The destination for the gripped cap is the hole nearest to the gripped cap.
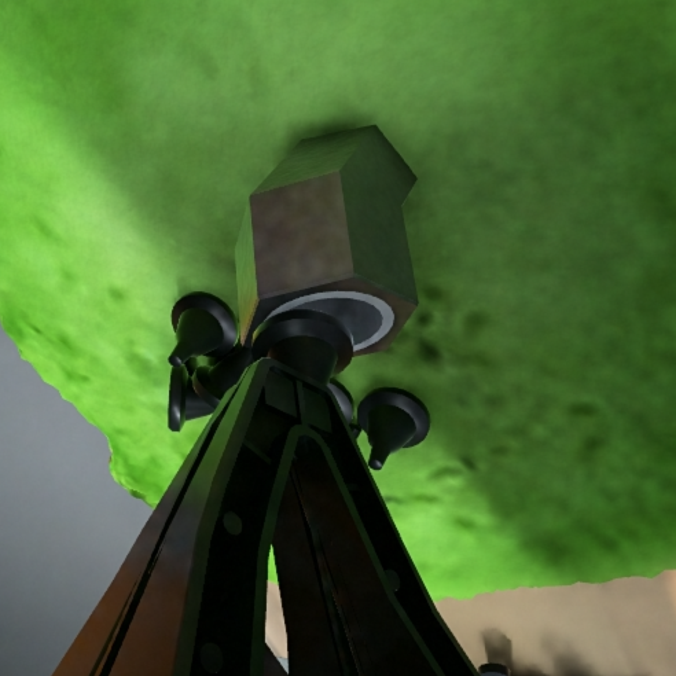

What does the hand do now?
Swing the gripped cap's rear end 4.7° right and 11.9° to the far side, pivoting on its leading end. Move the gripped cap 4.1 mm right and 0.7 mm to the far side. Then push it straight in.
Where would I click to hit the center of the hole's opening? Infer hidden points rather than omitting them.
(327, 326)
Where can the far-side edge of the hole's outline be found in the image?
(329, 351)
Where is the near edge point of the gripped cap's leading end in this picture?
(298, 304)
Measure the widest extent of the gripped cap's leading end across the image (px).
101
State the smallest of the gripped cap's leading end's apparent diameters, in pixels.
65
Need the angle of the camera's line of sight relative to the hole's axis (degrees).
61.2
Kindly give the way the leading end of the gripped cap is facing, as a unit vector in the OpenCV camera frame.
[0.03, -0.81, 0.59]
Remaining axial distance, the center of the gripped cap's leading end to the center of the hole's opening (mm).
2.0 mm
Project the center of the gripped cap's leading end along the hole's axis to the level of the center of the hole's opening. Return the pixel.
(301, 327)
